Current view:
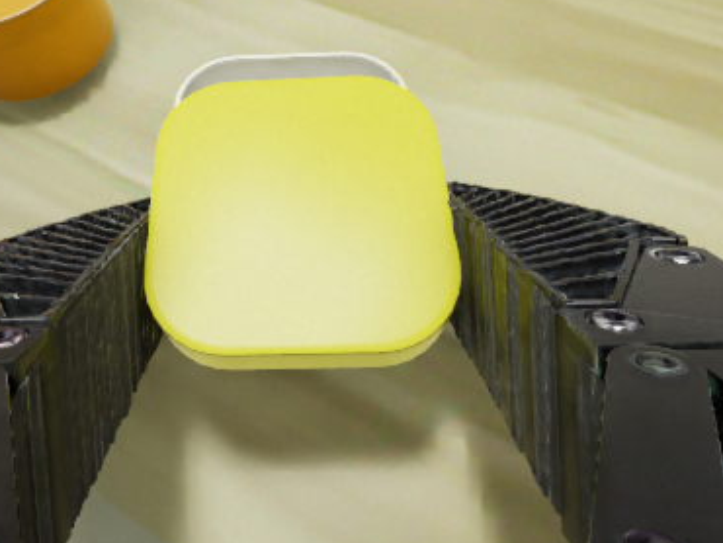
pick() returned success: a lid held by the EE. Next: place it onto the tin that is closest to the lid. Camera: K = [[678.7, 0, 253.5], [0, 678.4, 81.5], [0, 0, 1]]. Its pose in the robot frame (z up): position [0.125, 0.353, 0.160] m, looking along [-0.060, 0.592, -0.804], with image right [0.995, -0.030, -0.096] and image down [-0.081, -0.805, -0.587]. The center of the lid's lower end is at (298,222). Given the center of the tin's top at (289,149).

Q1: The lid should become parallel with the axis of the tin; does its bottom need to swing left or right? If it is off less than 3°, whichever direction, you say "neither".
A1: neither

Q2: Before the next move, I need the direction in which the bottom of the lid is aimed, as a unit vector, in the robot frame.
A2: [-0.01, 0.03, -1.00]

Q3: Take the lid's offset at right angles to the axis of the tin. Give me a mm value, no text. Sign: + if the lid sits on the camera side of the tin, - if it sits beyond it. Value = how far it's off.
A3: 17.3

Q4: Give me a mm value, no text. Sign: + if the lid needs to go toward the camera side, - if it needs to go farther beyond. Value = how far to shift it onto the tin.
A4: -17.3

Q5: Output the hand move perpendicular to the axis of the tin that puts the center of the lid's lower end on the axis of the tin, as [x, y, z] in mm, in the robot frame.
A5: [-0.8, 17.3, 0.0]

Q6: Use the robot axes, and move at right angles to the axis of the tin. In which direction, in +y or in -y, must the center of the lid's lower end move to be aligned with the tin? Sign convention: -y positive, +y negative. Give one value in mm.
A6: -17.3

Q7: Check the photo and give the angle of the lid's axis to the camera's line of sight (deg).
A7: 23°

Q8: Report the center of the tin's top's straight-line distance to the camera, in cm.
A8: 14.6 cm

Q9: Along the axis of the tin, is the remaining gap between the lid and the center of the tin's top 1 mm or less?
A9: Yes

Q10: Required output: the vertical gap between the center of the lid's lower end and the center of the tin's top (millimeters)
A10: 0.8 mm

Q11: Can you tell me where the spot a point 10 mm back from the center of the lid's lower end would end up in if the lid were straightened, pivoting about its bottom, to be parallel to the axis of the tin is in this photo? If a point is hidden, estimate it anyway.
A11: (296,199)

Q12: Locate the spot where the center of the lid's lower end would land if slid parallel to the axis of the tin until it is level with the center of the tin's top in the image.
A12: (299,223)
